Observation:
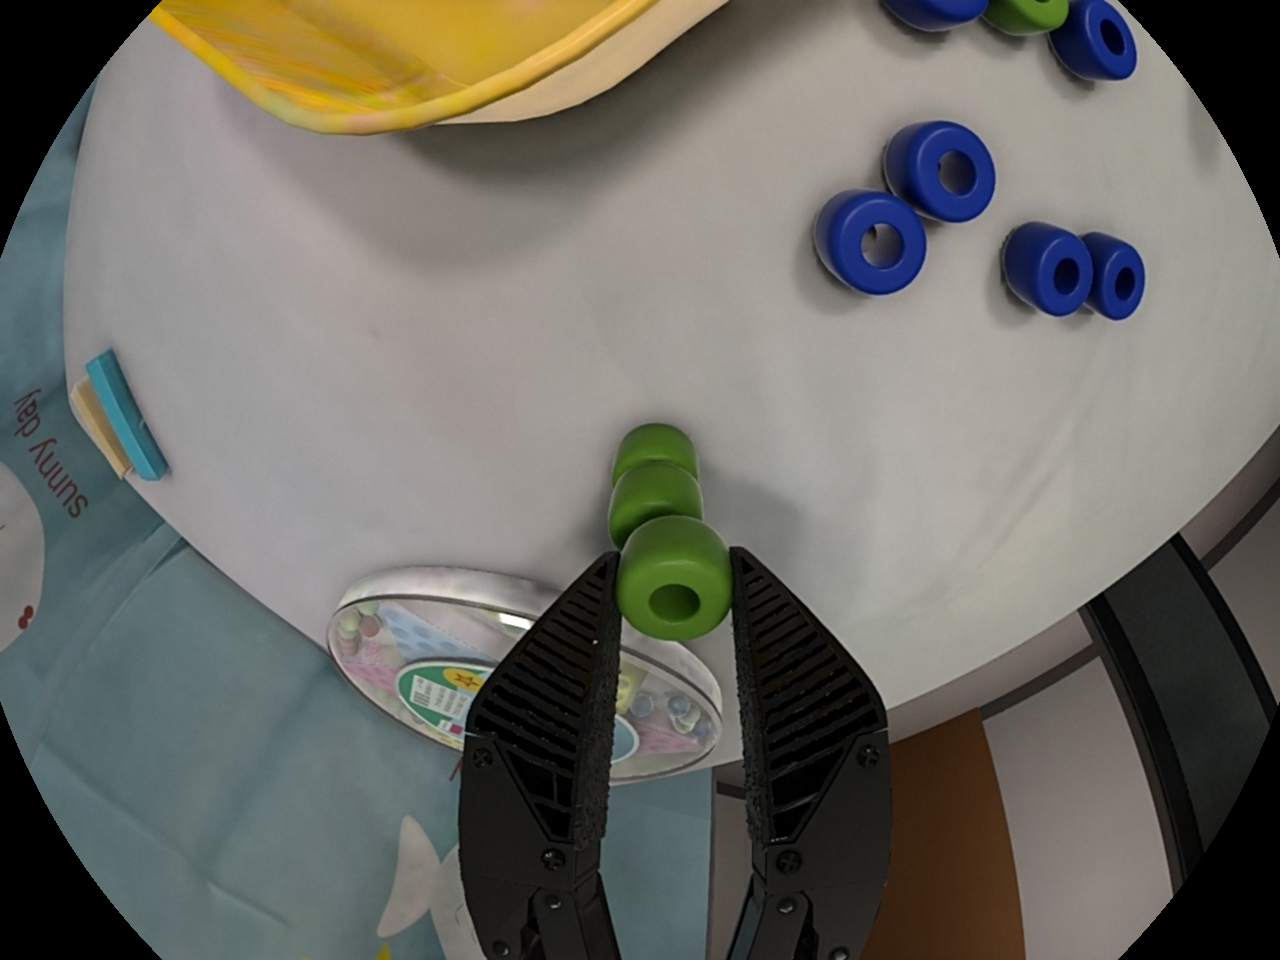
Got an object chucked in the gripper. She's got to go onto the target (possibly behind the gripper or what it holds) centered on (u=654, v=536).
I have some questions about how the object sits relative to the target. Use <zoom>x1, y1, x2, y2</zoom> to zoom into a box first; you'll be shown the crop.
<zoom>560, 390, 810, 640</zoom>
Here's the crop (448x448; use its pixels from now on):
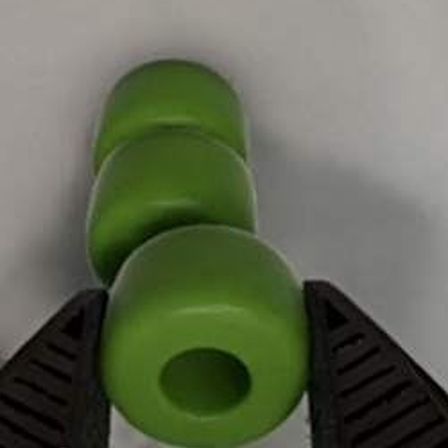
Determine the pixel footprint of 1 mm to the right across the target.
6.3
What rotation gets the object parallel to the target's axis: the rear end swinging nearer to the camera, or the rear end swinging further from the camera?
further
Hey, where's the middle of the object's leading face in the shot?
(207, 297)
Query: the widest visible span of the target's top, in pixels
162 px
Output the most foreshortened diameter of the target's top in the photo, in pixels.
114 px
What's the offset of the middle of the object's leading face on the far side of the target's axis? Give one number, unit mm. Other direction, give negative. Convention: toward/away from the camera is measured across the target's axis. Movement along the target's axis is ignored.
-3.8
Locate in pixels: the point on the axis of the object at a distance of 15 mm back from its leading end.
(205, 364)
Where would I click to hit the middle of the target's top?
(169, 262)
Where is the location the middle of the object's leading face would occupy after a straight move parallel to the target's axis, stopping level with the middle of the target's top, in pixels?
(208, 247)
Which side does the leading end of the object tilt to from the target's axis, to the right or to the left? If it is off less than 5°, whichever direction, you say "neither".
neither
